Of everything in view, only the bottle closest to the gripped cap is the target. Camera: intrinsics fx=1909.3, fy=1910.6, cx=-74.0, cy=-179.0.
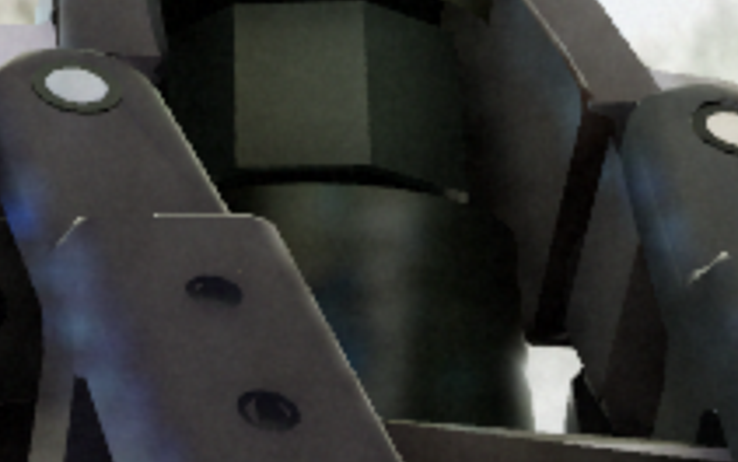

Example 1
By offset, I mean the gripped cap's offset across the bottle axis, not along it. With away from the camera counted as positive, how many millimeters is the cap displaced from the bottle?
-3 mm
